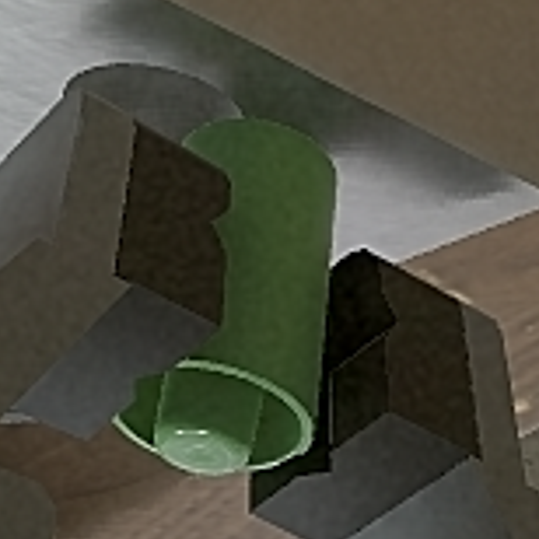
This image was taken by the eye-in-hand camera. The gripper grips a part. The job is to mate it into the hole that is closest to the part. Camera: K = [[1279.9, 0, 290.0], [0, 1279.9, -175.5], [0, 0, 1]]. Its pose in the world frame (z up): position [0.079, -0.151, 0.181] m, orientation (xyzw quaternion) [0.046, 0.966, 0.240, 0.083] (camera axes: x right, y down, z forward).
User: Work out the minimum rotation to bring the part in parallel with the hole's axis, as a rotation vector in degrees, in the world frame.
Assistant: [-10, 1, 0]
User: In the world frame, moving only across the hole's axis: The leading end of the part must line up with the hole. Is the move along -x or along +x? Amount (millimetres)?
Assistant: +x, 11.2 mm
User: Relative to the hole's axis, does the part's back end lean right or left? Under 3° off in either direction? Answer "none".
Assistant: none
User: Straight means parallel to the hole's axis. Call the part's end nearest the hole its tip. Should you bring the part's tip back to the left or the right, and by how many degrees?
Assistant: The left, 2°
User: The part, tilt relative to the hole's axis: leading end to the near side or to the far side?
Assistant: Far side
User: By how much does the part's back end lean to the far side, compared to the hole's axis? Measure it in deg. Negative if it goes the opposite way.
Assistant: -10
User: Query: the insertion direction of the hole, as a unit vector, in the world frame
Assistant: [-0.05, -0.34, -0.94]
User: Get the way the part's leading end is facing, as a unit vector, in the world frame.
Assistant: [-0.03, -0.16, -0.99]
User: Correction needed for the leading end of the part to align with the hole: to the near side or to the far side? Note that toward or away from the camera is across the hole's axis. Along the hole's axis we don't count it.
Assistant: Far side
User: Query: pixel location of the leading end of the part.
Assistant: [257, 170]
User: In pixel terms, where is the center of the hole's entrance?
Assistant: [153, 112]
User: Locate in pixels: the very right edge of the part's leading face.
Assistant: [337, 188]
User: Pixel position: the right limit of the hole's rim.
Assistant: [244, 130]
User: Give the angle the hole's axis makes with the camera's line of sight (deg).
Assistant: 63°
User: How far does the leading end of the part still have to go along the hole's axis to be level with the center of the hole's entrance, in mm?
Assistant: 5.3 mm
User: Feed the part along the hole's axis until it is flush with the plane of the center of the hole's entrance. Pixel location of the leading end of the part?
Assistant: [265, 119]
